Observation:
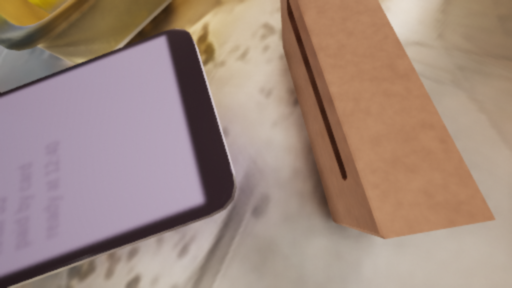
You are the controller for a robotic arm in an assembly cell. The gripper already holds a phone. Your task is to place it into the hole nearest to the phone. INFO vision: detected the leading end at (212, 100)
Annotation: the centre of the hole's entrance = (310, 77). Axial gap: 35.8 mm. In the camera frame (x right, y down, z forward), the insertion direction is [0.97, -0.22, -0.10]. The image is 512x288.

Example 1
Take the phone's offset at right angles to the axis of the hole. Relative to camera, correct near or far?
Far
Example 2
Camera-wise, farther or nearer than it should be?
Nearer
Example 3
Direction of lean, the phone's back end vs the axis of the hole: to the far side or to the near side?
Near side
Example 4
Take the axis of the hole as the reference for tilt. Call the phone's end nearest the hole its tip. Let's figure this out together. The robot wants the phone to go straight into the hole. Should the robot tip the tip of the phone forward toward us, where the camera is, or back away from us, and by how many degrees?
Forward toward us, 6 degrees.
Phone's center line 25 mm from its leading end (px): (146, 125)
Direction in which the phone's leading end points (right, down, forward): [0.94, -0.34, -0.02]
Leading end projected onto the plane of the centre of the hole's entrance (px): (314, 74)
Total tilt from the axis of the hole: 8 degrees
